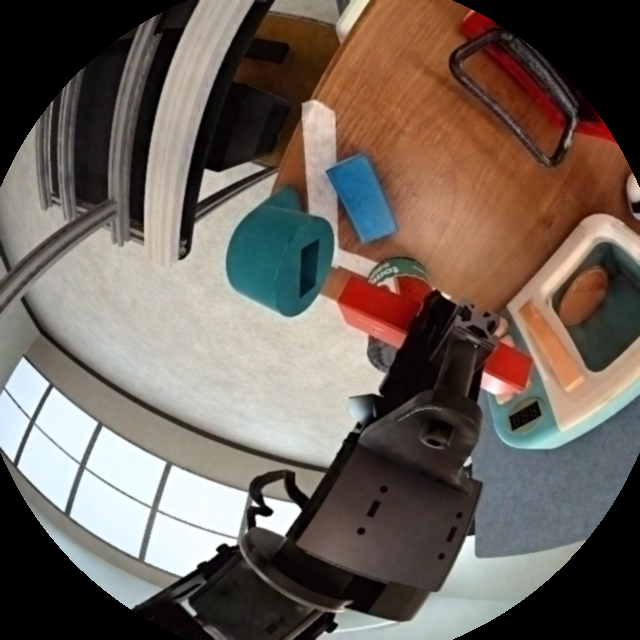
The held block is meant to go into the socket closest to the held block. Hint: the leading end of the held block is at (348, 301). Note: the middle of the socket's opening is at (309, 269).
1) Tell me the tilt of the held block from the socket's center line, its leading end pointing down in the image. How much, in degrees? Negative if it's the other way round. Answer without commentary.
-0.1

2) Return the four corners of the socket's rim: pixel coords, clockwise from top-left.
(301, 248), (319, 238), (315, 285), (299, 299)

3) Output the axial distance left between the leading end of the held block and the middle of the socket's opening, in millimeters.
28.9 mm

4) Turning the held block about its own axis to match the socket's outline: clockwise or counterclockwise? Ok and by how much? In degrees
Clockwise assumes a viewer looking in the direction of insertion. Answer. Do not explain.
Clockwise, 33.2°

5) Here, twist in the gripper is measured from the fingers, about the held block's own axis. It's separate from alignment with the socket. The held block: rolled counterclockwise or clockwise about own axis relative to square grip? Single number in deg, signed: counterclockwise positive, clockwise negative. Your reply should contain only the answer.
+24.4

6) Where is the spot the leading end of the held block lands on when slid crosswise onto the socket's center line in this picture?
(357, 287)

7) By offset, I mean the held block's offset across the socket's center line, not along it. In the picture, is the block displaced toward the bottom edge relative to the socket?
Yes

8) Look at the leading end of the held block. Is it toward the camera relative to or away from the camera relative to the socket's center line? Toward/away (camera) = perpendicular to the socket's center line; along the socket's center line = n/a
Toward

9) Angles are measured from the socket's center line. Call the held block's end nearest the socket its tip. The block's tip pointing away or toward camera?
away

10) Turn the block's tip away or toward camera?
toward

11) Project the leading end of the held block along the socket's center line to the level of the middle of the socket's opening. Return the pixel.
(298, 280)

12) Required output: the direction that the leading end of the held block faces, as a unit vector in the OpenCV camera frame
[-0.84, -0.40, 0.37]
